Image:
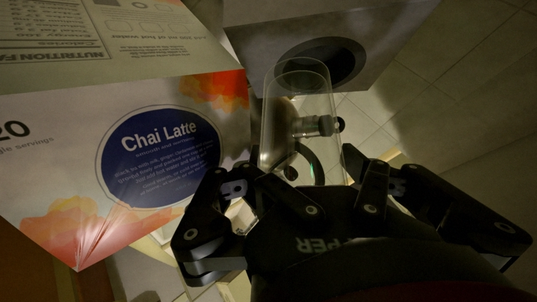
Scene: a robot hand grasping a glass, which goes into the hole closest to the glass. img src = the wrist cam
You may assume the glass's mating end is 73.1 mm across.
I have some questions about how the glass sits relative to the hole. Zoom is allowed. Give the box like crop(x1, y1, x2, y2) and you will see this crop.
crop(210, 20, 430, 240)
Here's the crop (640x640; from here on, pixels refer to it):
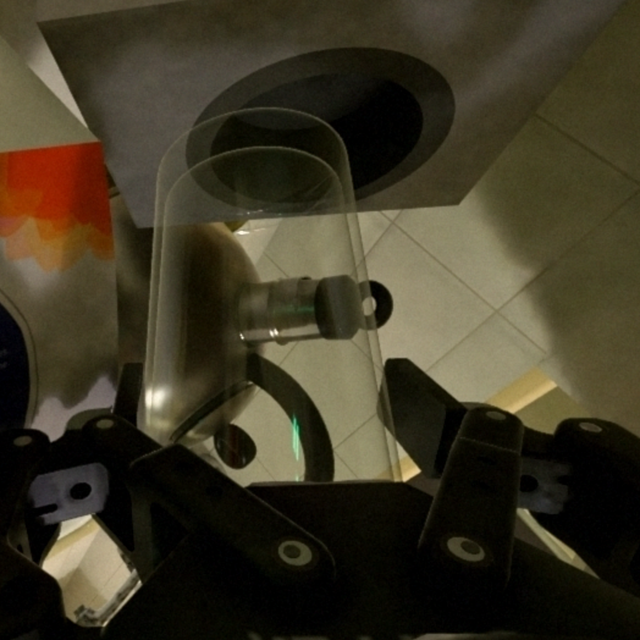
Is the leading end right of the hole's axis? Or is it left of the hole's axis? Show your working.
Leading end at [248, 167], hole at [310, 151]
Gap along the axis ≈ 6.4 mm
Pushed straight in, it lands at [248, 152]
Its miss has a component of 62.7 px left
Scale that way ≈ 2.76 px/mm
Offset = 62.7 / 2.76 = 22.7 mm
=> Left
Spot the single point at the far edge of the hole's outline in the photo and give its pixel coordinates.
[307, 201]
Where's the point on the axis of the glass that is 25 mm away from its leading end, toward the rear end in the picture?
[251, 230]
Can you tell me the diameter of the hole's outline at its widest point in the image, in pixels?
217
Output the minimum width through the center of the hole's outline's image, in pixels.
122
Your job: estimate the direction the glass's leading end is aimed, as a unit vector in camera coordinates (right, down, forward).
[-0.02, -0.98, 0.17]
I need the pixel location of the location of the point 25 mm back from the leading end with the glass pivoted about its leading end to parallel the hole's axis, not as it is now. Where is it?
[249, 230]
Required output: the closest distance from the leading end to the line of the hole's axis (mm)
23.2
